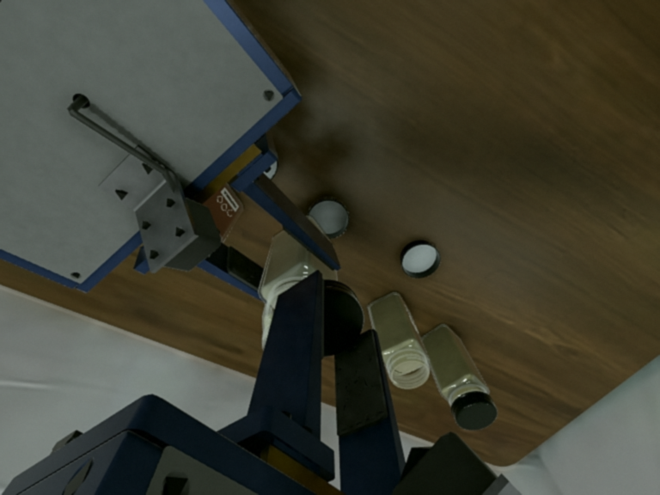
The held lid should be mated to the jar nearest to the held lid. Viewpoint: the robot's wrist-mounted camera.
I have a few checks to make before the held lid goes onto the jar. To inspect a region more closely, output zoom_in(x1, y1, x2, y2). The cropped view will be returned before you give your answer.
zoom_in(230, 210, 440, 420)
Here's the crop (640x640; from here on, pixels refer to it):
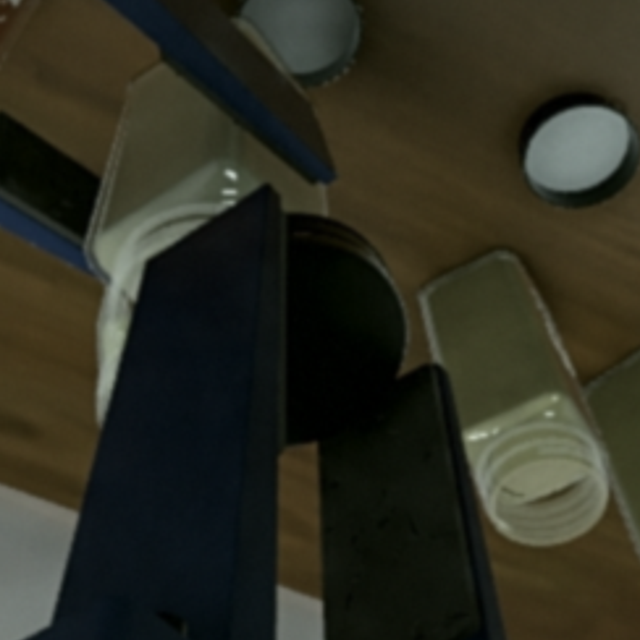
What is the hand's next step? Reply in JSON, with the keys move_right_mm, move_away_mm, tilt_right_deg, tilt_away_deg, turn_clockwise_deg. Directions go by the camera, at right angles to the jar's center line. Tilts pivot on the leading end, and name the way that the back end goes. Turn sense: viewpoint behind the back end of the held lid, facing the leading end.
{"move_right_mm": -14.2, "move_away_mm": 6.9, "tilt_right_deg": -10, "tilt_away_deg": 6, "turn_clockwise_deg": 0}
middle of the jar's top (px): [205, 326]
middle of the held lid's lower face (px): [283, 314]
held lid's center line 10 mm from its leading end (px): [294, 344]
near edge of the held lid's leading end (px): [286, 211]
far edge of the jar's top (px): [204, 401]
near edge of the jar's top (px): [206, 245]
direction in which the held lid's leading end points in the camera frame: [-0.21, -0.34, 0.92]
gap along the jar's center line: 5 mm
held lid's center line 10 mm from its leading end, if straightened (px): [284, 350]
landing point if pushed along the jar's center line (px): [282, 298]
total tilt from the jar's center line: 11.3 degrees
